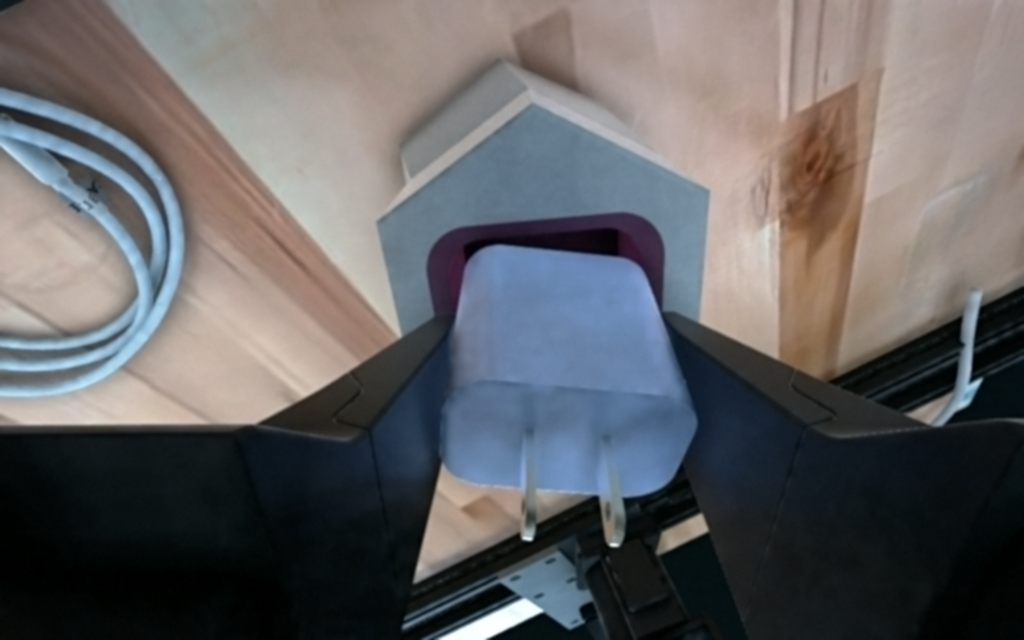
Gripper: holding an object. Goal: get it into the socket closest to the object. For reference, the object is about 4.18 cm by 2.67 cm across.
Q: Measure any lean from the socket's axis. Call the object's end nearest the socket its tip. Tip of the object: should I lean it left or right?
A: Left.

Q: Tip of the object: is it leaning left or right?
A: Right.

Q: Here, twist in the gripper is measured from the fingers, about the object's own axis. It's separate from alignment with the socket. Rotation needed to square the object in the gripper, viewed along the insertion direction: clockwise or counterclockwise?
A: Counterclockwise

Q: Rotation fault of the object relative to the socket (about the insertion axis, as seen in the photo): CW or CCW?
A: CW

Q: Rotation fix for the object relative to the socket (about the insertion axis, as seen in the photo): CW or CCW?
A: CCW

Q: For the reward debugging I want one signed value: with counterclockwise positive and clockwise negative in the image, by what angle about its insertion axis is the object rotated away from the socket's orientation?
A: -11.9°

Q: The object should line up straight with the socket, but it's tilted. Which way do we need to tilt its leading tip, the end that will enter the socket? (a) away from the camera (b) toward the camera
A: a

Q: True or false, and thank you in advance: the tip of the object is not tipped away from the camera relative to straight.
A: True

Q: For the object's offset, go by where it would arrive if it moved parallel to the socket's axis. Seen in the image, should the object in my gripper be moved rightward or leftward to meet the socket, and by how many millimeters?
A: Leftward, 1.1 mm
